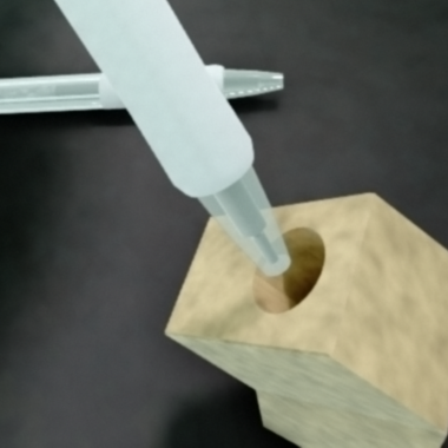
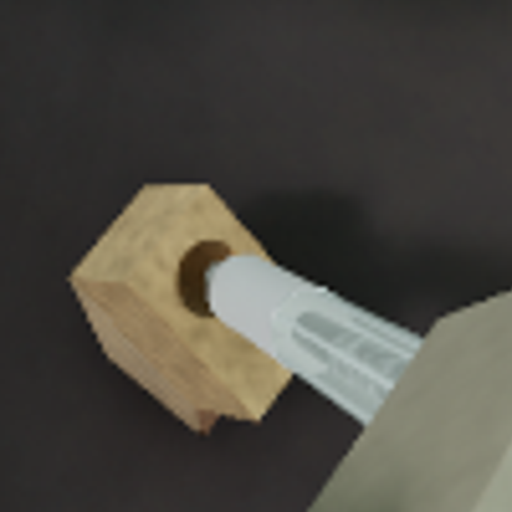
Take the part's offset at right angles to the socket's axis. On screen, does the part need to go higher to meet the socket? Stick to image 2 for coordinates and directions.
No

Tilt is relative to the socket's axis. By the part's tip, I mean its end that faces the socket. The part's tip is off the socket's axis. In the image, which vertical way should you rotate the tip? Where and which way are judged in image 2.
Down

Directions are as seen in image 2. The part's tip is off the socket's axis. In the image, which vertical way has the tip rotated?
Up

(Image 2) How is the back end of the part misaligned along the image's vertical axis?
Tilted down

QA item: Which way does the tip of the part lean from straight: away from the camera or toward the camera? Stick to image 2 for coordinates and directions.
The tip leans 19° away from the camera.
